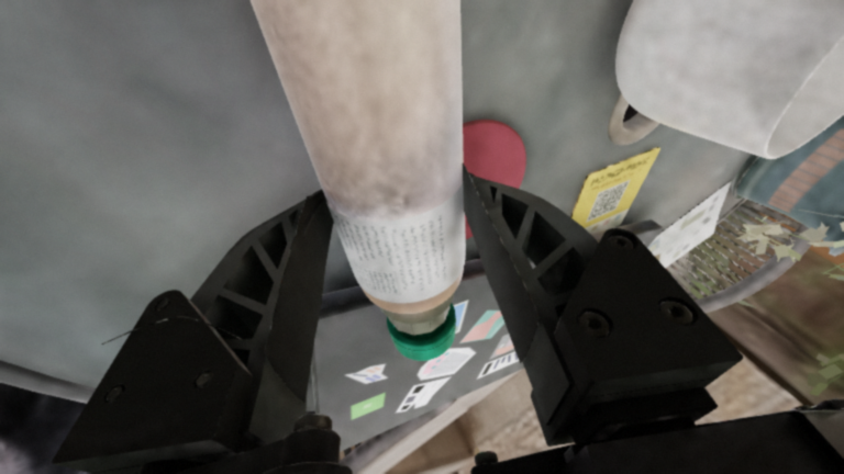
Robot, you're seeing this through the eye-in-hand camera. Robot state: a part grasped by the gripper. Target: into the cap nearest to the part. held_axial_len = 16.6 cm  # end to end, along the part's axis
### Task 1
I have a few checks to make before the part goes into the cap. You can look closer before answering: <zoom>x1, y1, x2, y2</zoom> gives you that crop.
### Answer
<zoom>280, 60, 610, 390</zoom>
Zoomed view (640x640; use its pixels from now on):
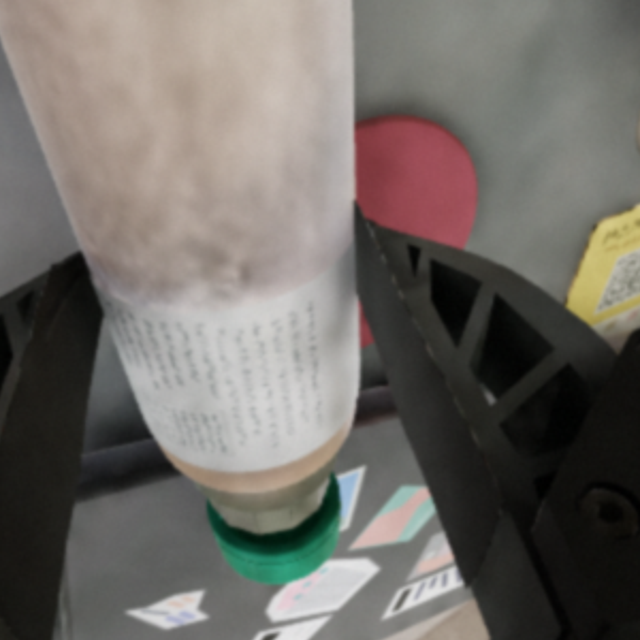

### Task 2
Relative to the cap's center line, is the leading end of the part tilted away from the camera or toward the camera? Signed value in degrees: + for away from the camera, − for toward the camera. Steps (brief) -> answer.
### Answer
If it were straight, the part would be seen about 39° from end-on
It's seen about 36° from end-on
Its back end leans 39 - 36 = 3° toward the camera, so its leading end points away from the camera
Answer: 3

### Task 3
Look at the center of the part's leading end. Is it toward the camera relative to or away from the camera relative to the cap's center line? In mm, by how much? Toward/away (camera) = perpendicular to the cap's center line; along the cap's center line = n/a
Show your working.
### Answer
Leading end at (268, 479), cap at (272, 495)
Gap along the axis ≈ 11.4 mm
Pushed straight in, it lands at (272, 503)
Its miss has a component of 7.9 px toward the camera
Scale that way ≈ 2.74 px/mm
Offset = 7.9 / 2.74 = 2.9 mm
Answer: 2.9 mm toward

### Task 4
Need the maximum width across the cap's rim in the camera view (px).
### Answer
113

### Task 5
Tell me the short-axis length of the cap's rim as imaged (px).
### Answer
92

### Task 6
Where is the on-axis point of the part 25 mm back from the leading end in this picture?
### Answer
(257, 422)

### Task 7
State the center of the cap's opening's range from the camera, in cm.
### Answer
19.2 cm

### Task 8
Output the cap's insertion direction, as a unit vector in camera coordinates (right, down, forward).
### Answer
[0.11, 0.77, 0.63]

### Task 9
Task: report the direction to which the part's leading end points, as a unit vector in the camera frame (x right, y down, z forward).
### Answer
[0.11, 0.74, 0.67]

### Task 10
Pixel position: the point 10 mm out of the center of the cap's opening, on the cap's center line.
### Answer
(269, 474)
